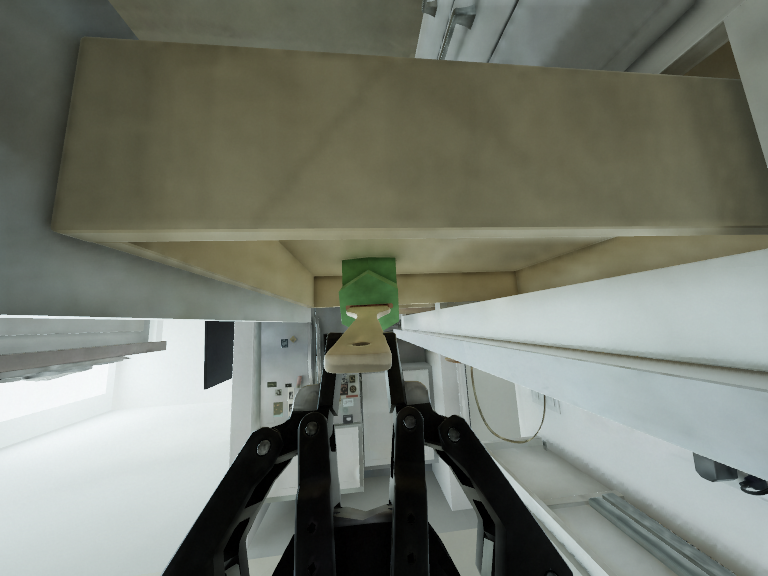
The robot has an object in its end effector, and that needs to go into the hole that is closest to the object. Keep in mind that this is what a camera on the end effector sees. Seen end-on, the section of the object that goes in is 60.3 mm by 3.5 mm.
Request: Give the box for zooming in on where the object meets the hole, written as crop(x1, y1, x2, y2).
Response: crop(290, 270, 460, 440)
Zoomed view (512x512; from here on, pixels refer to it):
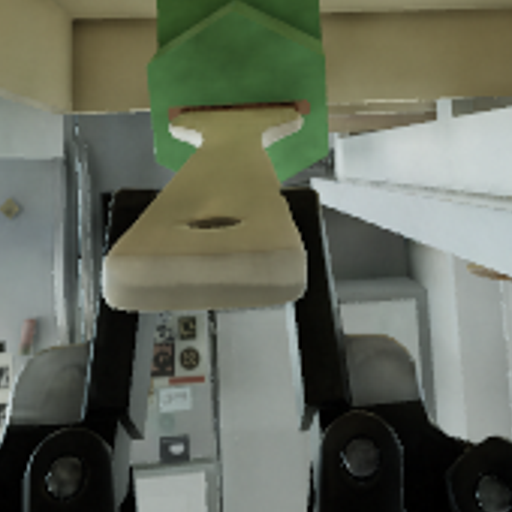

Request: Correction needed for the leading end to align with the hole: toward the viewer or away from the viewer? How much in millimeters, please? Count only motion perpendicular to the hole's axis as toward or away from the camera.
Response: away, 0.3 mm

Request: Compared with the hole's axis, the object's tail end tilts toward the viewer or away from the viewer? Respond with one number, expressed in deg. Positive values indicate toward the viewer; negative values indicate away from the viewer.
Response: 15

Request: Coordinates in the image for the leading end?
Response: (238, 113)

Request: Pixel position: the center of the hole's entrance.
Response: (239, 111)

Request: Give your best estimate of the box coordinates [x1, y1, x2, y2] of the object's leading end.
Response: [186, 108, 289, 118]

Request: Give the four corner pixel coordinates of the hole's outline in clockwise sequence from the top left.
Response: (179, 108), (297, 101), (298, 114), (180, 120)

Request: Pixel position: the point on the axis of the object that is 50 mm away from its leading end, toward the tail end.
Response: (236, 121)

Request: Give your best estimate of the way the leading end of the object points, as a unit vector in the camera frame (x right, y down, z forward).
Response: [-0.05, 0.01, 1.00]

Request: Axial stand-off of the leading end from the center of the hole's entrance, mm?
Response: Can't tell exactly at this size: about 0 to 31 mm. A closer look would settle it.

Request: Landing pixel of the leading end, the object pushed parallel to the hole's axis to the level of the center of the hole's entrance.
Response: (238, 110)

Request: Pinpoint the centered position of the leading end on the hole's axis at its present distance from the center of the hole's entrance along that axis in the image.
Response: (238, 113)

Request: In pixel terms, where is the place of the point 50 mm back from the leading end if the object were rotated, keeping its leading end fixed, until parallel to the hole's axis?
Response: (231, 148)
